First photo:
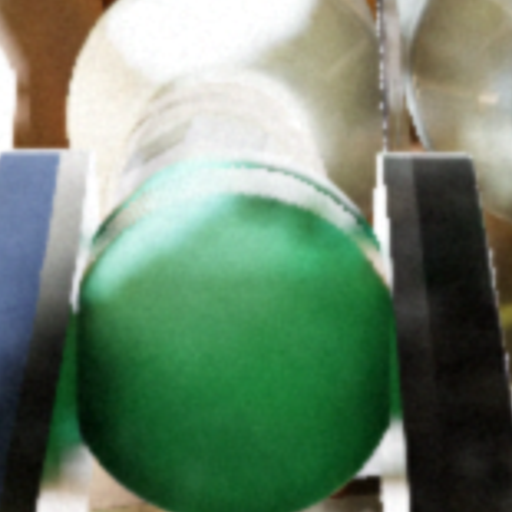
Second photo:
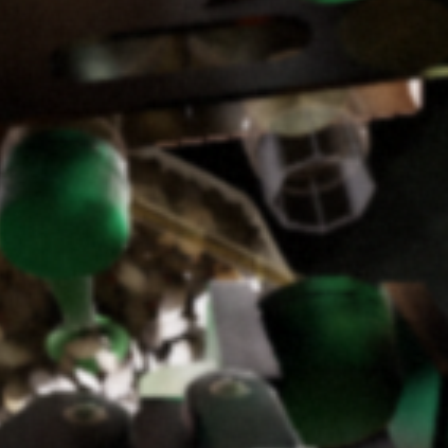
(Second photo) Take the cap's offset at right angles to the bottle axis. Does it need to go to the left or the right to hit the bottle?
right
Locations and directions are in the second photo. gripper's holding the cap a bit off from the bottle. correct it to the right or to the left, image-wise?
to the right
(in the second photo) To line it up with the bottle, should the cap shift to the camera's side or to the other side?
the camera's side
